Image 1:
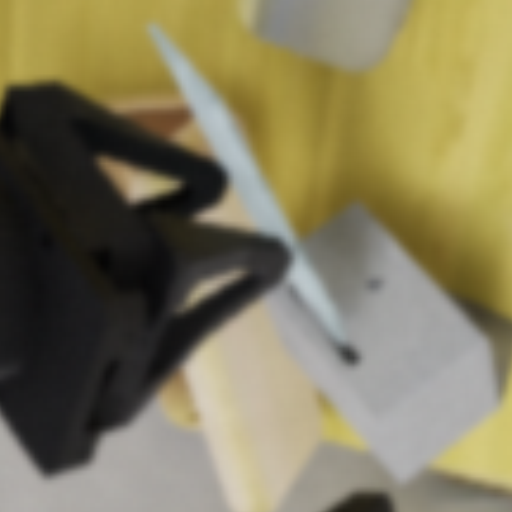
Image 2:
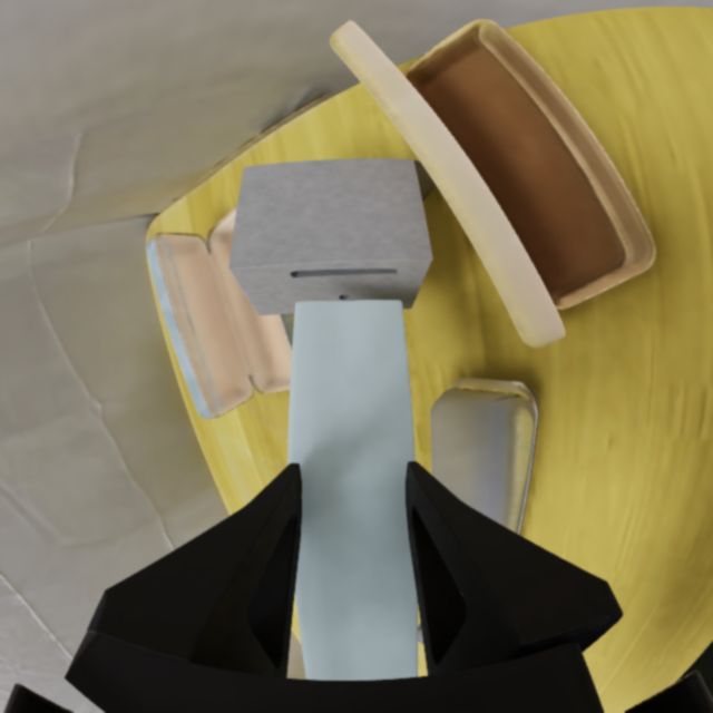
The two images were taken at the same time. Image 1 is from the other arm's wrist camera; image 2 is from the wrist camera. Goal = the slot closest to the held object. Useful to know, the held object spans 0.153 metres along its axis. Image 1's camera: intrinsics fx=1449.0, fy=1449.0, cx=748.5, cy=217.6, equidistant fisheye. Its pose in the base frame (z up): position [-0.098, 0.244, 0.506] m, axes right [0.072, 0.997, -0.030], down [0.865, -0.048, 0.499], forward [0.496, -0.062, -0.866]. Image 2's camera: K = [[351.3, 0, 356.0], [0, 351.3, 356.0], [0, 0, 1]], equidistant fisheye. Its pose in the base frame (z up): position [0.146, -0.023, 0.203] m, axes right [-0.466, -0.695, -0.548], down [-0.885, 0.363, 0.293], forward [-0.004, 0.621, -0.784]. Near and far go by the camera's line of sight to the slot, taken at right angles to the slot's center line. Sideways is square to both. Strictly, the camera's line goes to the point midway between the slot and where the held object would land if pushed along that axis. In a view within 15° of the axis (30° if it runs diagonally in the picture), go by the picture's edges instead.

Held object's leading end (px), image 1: (312, 303)
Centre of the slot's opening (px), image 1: (321, 323)
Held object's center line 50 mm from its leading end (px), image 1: (276, 239)
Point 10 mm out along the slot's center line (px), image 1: (316, 310)
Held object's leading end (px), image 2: (349, 301)
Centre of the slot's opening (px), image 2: (344, 271)
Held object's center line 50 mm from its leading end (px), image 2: (353, 430)
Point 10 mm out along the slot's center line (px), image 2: (345, 294)
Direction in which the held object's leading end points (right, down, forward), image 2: [-0.03, -0.94, 0.35]
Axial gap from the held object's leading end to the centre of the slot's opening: 13.3 mm
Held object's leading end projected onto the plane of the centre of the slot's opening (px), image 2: (348, 271)
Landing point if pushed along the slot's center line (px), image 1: (319, 321)
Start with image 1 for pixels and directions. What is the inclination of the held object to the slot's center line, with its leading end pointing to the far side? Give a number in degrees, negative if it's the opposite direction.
3
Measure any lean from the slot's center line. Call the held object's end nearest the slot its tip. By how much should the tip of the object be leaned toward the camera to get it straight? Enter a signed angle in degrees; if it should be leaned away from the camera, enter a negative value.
3°
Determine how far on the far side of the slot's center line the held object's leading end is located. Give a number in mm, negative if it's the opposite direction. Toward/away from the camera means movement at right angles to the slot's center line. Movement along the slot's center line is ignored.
1.4
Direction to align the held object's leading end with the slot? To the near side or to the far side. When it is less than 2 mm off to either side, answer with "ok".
ok
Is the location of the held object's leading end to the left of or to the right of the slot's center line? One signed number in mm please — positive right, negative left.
-0.5
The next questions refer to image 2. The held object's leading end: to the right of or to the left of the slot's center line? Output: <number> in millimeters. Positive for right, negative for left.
1.5
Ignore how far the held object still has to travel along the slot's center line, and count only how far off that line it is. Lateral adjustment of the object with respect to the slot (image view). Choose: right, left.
Left
